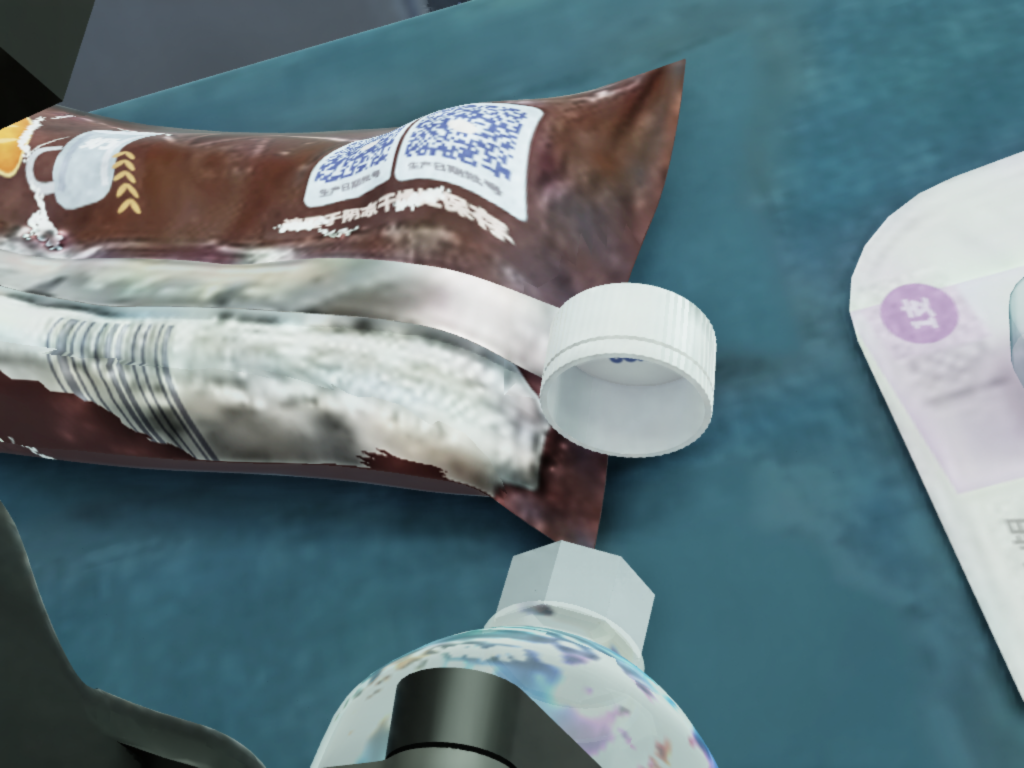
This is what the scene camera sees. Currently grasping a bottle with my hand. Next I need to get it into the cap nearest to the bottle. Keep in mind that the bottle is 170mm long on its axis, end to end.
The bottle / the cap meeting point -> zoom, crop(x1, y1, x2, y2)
crop(430, 178, 1020, 768)
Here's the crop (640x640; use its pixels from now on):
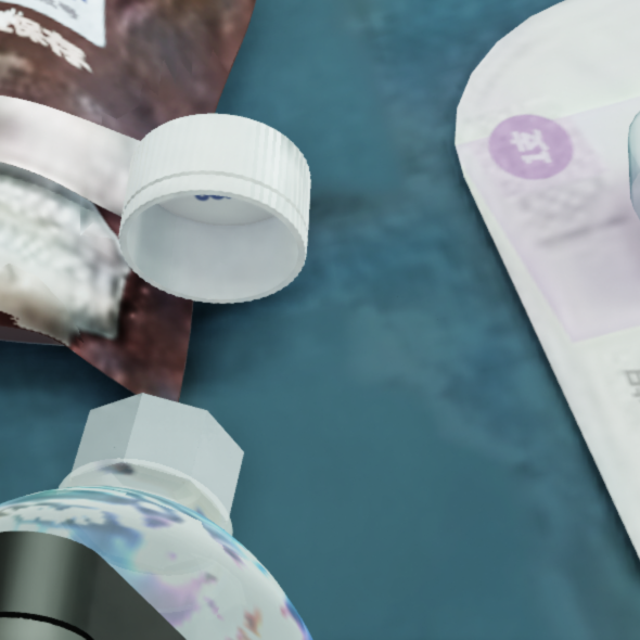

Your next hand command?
Swing the bottle's tail end 6.3° right and 7.8° away from the camera, pivoting on its leading end. Move the bottle 4.1 mm right and 5.8 mm away from the camera. Then slide it straight in.

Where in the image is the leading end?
(161, 451)

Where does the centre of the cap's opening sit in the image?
(212, 248)

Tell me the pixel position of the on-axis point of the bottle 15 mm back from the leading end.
(140, 530)

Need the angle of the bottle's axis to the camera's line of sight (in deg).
50.7

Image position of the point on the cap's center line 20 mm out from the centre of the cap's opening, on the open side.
(200, 350)

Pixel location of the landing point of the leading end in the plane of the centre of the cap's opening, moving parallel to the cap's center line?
(188, 223)

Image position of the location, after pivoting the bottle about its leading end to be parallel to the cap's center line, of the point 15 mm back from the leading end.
(150, 540)
